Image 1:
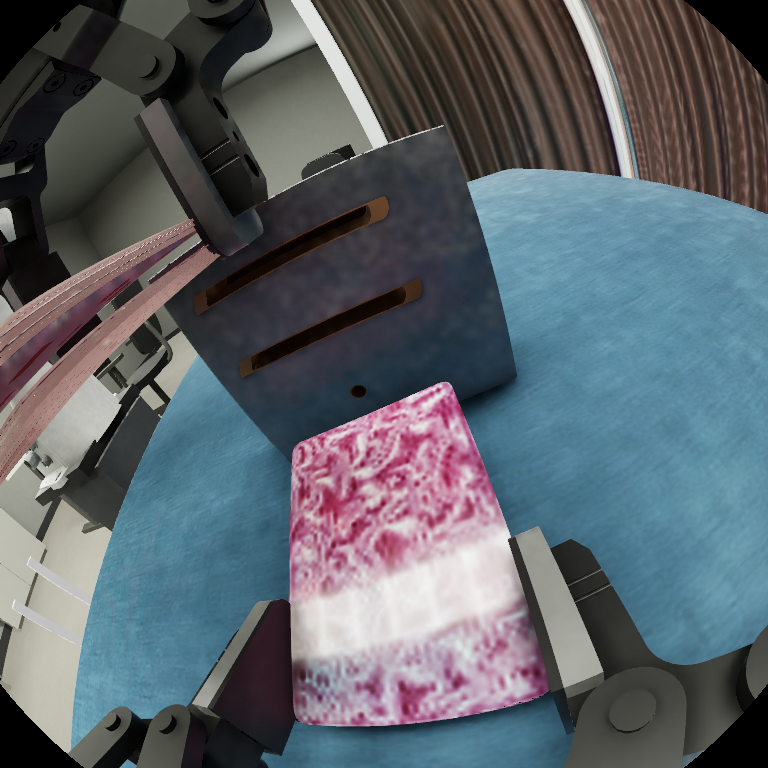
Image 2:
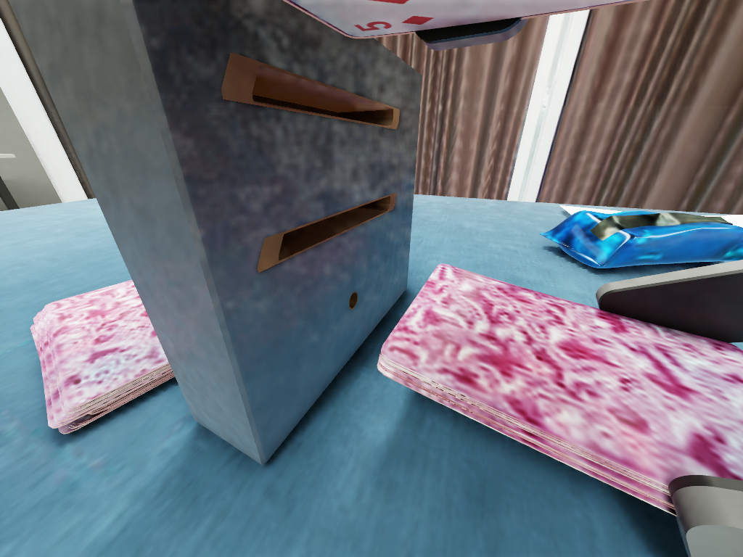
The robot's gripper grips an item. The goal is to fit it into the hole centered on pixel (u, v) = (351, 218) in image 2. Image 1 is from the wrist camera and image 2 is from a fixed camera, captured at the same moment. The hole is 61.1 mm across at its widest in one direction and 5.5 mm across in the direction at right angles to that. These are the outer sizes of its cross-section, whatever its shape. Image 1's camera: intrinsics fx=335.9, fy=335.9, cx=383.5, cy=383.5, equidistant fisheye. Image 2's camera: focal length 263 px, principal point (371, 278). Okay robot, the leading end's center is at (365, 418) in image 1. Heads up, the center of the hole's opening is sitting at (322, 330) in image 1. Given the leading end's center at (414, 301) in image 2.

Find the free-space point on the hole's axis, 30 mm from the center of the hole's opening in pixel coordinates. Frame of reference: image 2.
(451, 231)
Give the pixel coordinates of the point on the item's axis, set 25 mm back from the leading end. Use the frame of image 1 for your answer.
(373, 483)
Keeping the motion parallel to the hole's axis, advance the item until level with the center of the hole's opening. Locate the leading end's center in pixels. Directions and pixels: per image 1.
(361, 381)
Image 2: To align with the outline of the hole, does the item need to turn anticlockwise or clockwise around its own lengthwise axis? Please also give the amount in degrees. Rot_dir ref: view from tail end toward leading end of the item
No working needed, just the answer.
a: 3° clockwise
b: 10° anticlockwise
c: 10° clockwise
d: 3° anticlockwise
a
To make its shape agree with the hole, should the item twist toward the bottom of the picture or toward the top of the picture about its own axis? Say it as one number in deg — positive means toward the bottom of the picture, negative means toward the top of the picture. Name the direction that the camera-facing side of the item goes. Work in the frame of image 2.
-3
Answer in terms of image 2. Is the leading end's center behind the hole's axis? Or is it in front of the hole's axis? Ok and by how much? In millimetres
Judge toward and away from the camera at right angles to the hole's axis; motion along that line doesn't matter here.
Behind, 13.0 mm
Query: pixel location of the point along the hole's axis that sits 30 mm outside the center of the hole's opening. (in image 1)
(317, 380)
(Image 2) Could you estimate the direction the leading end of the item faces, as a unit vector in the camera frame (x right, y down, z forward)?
[-0.88, -0.29, 0.38]
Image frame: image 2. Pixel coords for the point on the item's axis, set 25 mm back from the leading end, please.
(496, 329)
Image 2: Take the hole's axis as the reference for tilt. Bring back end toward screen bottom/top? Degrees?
Toward screen top, 5°
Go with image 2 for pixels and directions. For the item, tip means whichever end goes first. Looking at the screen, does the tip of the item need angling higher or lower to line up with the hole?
Lower
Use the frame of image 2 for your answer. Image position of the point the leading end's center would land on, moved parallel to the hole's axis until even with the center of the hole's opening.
(357, 287)
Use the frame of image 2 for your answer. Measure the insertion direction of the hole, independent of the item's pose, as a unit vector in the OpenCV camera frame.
[-0.89, -0.20, 0.40]
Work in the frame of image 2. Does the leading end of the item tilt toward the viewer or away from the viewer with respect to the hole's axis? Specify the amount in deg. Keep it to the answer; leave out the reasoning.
Toward, 1°
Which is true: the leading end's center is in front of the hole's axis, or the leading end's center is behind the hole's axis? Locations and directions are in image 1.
Behind
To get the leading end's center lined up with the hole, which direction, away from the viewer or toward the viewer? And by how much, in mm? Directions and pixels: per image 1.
Toward, 21.3 mm
